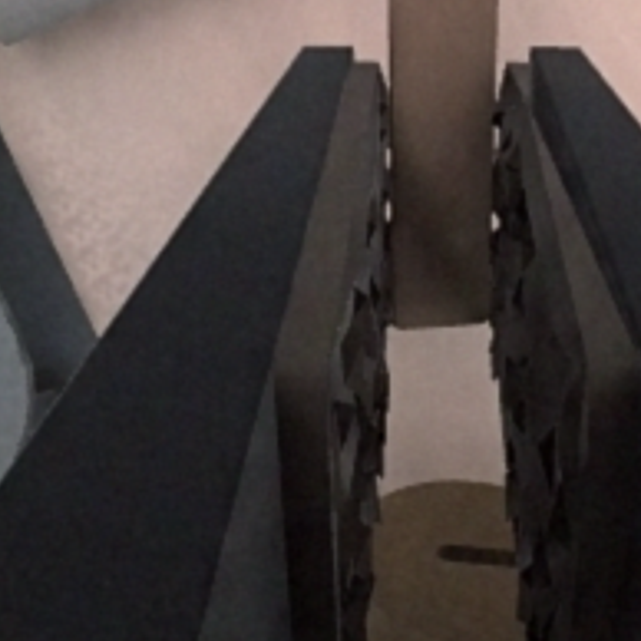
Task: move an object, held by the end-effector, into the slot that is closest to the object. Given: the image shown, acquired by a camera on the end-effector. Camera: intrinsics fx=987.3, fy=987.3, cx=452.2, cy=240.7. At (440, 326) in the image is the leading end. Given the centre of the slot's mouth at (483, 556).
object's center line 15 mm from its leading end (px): (442, 157)
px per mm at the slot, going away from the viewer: 6.3
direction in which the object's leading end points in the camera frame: [-0.01, 0.94, 0.35]
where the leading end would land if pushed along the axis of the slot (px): (405, 569)
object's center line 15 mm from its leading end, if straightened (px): (465, 157)

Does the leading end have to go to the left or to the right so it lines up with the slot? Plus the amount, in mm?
7 mm right

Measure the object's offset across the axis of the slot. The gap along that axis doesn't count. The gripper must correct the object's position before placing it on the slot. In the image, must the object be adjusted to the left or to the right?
To the right

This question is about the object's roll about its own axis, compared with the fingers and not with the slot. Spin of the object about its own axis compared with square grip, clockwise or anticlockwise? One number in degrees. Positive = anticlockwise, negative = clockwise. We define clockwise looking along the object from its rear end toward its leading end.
8.4

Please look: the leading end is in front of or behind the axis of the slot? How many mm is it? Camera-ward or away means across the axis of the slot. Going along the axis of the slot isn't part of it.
4 mm in front

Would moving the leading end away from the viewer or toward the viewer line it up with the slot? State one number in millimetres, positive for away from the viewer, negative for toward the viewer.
4

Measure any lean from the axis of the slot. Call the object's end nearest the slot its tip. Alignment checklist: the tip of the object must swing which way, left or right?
left

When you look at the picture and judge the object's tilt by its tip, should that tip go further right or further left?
The tip should go further left.

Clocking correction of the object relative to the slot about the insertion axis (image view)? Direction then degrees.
CW 7.9 deg

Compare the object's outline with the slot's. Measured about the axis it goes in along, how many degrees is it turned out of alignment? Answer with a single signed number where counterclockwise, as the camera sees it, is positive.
+7.9 degrees
